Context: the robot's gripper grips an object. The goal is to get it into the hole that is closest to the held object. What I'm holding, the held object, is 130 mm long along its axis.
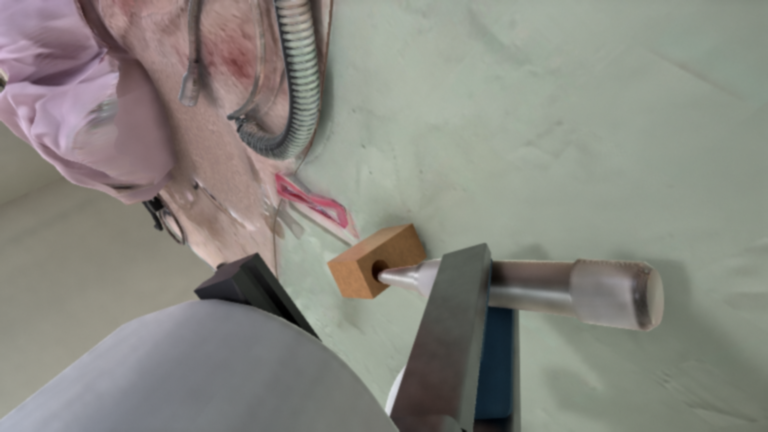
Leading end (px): (381, 276)
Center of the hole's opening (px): (380, 271)
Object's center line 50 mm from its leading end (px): (448, 281)
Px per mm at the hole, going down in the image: 1.8
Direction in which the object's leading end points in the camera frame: [-0.63, 0.08, 0.77]
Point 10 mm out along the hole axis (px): (391, 270)
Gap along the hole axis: 1 mm
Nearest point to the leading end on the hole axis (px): (382, 271)
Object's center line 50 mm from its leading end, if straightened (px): (447, 275)
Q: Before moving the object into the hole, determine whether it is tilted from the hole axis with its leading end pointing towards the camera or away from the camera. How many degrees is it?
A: Towards, 1 deg
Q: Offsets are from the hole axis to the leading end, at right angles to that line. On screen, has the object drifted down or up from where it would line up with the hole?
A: Down
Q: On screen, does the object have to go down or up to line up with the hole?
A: Up
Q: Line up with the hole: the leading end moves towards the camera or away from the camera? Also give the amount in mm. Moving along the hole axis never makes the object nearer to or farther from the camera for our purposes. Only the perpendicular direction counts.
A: Away, 1 mm
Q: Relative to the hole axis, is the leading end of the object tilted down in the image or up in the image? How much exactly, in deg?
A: Up, 3 deg
